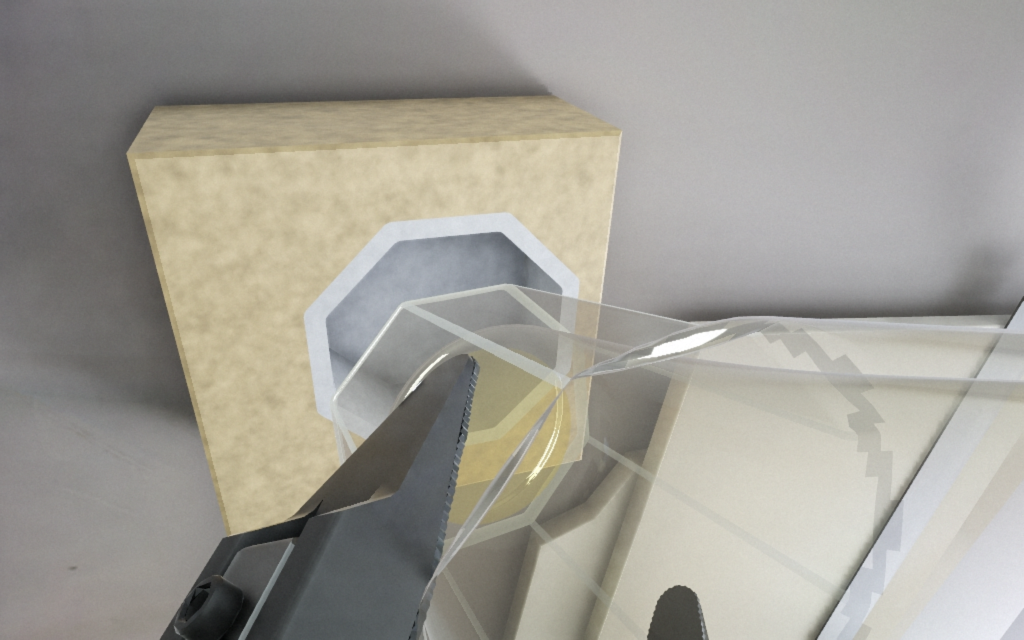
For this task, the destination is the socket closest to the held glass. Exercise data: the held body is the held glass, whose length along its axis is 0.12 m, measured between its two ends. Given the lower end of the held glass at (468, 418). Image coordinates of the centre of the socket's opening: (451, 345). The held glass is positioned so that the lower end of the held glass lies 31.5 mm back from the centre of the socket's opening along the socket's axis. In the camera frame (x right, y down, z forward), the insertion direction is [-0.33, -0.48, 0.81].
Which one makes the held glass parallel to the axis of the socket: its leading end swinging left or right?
Right
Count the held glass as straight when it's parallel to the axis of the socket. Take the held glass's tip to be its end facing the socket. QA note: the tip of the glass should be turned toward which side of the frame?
Right
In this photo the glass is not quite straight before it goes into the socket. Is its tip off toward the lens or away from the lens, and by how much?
Away from the lens, 13.9°
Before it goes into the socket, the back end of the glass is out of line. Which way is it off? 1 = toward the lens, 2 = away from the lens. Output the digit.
1
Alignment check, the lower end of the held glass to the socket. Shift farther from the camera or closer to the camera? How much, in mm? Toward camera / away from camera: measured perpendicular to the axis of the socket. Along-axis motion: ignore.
Farther, 1.5 mm
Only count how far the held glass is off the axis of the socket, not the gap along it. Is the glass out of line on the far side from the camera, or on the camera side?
On the camera side, 1.5 mm.
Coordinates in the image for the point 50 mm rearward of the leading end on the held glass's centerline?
(587, 521)
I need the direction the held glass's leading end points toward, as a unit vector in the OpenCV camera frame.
[-0.43, -0.19, 0.88]
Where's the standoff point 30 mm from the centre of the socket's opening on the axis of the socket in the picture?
(483, 411)
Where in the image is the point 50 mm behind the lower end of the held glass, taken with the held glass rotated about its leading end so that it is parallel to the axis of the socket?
(551, 604)
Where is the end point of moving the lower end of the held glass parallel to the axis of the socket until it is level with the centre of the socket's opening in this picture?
(436, 346)
